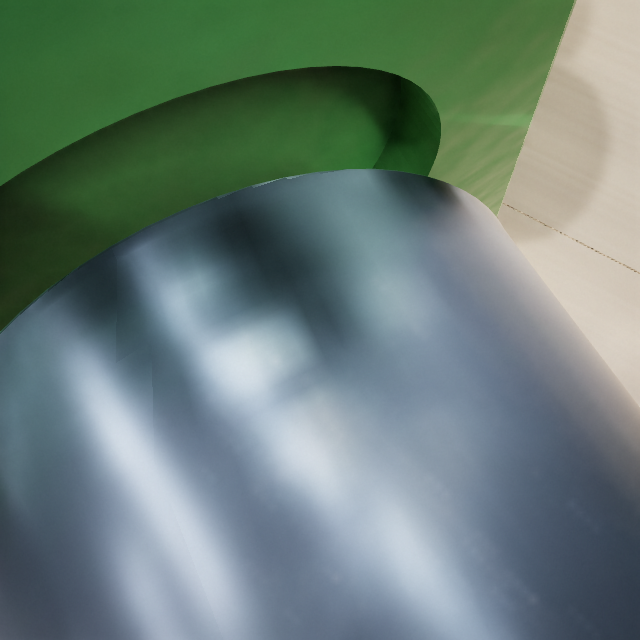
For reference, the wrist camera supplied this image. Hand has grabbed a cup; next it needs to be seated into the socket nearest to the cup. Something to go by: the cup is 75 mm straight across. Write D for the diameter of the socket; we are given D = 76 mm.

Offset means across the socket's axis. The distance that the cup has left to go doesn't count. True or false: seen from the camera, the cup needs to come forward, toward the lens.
True
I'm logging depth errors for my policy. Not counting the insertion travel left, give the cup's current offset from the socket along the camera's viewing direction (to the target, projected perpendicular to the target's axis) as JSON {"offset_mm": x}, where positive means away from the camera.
{"offset_mm": 0.7}
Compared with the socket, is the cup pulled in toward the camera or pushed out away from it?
Pushed out
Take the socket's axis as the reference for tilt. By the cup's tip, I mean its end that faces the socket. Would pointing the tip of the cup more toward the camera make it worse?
No
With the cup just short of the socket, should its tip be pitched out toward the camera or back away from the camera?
Out toward the camera
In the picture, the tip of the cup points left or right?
right
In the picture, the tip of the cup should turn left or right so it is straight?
left
